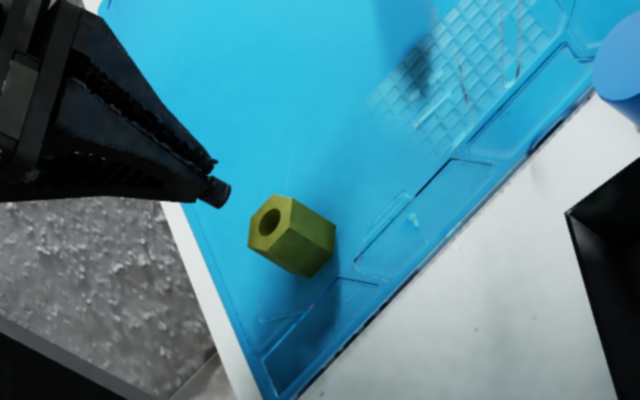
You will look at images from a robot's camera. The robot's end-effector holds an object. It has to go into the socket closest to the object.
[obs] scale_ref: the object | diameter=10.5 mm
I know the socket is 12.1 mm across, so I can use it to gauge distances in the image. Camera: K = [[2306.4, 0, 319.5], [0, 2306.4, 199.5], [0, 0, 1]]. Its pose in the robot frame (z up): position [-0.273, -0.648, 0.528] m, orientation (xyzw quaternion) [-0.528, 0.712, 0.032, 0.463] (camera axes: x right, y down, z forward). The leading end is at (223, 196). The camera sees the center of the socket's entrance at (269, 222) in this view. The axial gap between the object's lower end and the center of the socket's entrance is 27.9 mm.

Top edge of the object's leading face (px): (230, 184)
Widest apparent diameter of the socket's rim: 31 px
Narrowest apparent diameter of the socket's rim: 17 px
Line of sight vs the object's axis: 67.5°
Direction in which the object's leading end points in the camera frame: [0.80, 0.44, 0.42]
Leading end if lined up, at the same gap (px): (218, 190)
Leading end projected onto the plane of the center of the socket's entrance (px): (274, 228)
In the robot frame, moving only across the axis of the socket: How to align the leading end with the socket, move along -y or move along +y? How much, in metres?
+y, 0.0029 m
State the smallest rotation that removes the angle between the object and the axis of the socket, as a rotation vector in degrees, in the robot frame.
[9, -5, 0]
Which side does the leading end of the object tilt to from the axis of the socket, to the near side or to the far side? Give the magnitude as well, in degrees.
Near side, 10.1°
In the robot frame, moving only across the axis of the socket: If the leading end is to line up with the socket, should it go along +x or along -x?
+x
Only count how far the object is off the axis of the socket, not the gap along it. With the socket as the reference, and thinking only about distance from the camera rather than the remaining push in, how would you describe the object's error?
Closer to the camera than the target
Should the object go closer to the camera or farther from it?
Farther
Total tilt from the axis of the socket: 10.6°
